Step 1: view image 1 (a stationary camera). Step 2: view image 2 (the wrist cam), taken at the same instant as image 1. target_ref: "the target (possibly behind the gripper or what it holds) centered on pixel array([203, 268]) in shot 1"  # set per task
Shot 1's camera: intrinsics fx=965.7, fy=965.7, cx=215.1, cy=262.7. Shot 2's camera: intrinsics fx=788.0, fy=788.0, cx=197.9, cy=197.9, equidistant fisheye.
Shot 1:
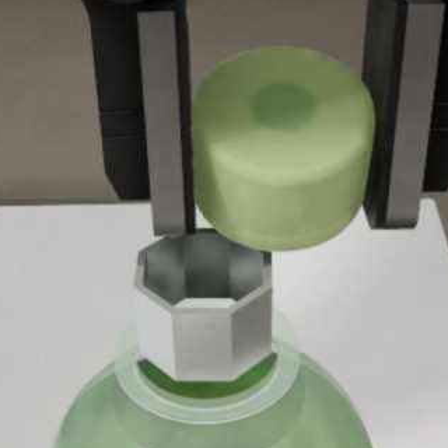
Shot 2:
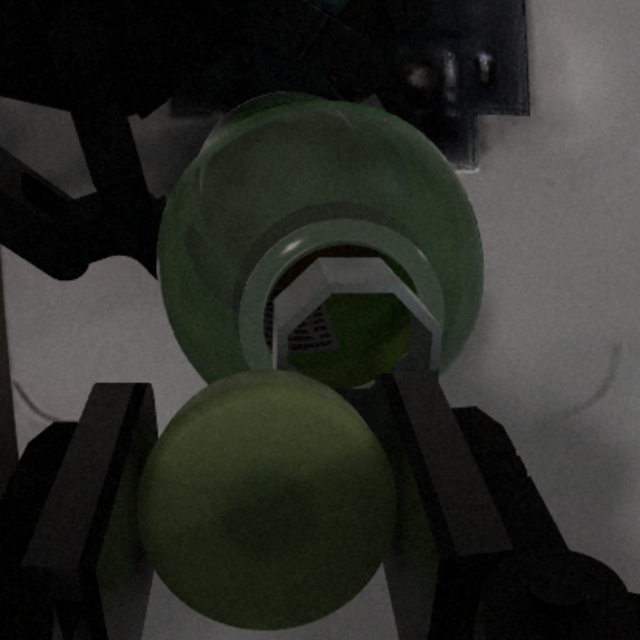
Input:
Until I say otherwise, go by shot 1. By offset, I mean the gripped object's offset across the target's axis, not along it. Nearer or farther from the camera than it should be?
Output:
farther
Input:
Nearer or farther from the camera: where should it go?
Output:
nearer
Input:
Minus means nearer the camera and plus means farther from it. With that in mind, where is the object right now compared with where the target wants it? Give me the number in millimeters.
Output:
+13.2 mm
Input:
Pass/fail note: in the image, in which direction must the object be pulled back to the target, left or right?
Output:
Left
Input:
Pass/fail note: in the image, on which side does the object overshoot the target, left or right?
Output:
Right
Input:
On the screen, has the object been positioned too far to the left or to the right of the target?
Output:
It has been positioned too far to the right.
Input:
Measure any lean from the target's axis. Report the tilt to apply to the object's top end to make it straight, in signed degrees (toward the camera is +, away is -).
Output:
-17°
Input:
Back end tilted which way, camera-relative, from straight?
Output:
Toward the camera.
